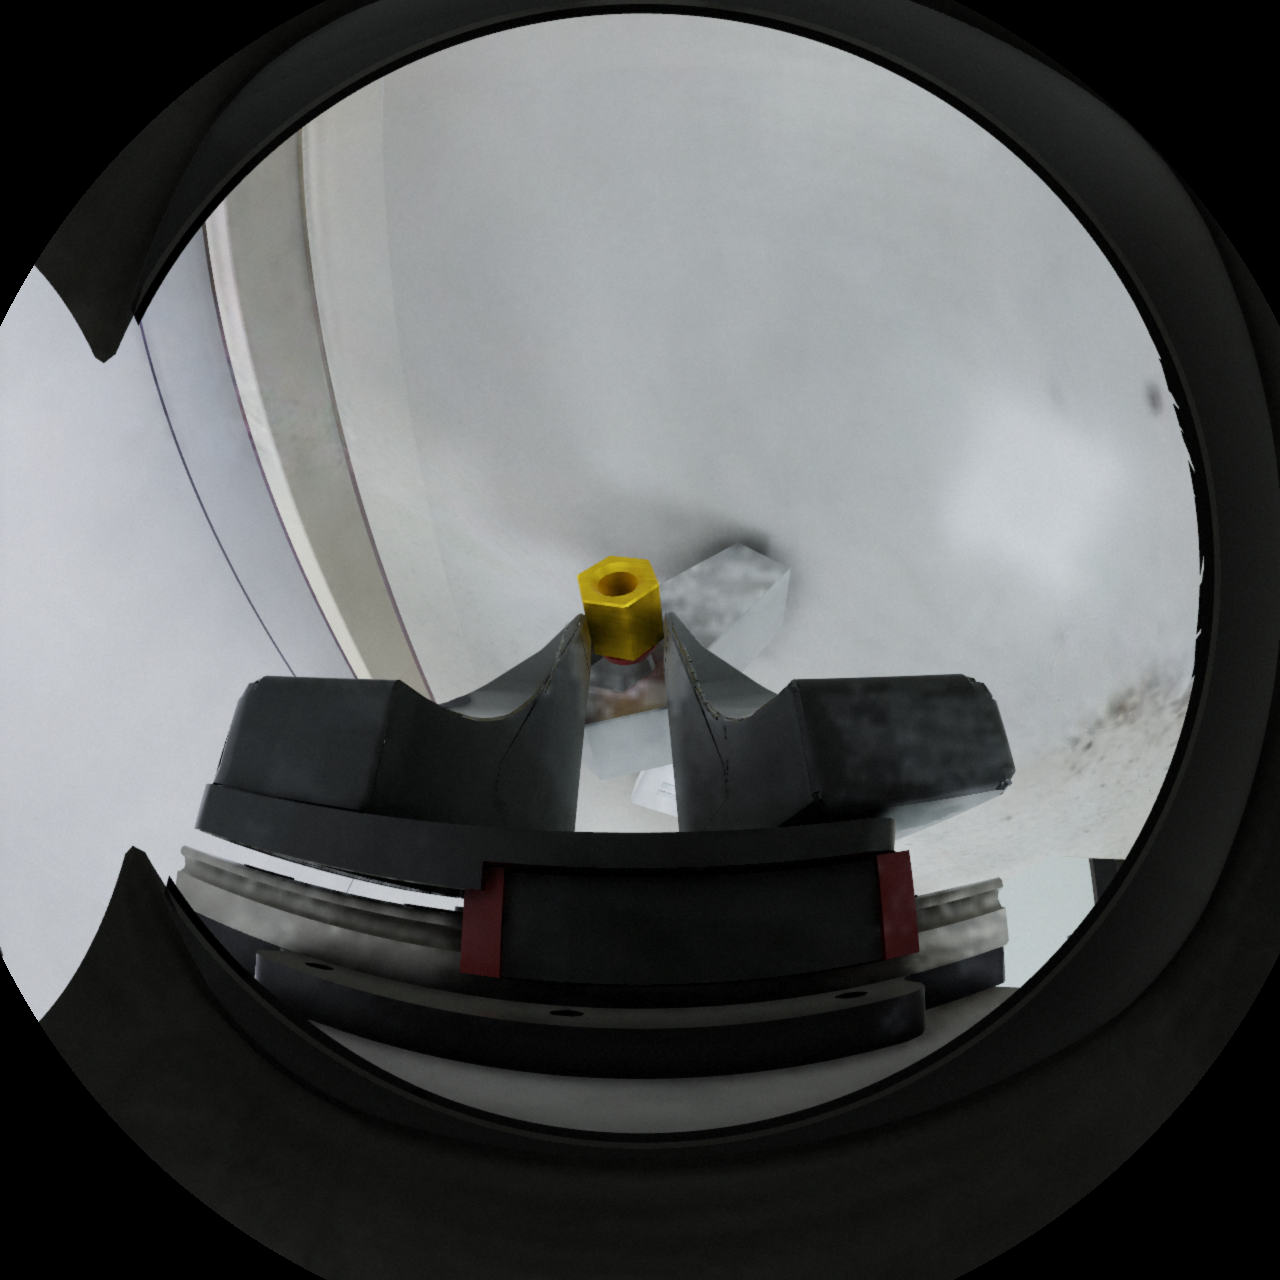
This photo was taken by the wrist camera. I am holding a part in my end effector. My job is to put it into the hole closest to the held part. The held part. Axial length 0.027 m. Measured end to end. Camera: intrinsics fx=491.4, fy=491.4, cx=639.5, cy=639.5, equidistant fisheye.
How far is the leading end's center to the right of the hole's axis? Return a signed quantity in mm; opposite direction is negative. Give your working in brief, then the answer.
Leading end at (627, 644), hole at (614, 660)
Gap along the axis ≈ 2.8 mm
Pushed straight in, it lands at (628, 650)
Its miss has a component of 15.0 px to the right
Scale that way ≈ 3.09 px/mm
Offset = 15.0 / 3.09 = 4.9 mm
Answer: 4.9

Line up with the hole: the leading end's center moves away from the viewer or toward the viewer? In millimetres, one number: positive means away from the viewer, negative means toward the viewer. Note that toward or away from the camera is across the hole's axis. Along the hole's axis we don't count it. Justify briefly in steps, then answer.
Leading end at (627, 644), hole at (614, 660)
Gap along the axis ≈ 2.8 mm
Pushed straight in, it lands at (628, 650)
Its miss has a component of 7.4 px away from the viewer
Scale that way ≈ 2.23 px/mm
Offset = 7.4 / 2.23 = 3.3 mm
Answer: -3.3

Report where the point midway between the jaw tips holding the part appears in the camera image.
(624, 608)

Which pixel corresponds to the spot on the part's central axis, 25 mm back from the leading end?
(617, 584)

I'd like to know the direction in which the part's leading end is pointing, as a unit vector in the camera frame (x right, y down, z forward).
[0.10, 0.70, 0.71]

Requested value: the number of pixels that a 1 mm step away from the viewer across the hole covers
2.3

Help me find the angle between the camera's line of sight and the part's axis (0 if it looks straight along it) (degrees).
45°

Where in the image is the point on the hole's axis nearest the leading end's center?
(613, 654)

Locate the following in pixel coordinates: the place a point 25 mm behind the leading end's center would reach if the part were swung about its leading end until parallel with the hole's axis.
(618, 583)

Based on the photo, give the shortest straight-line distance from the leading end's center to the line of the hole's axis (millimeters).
5.9 mm
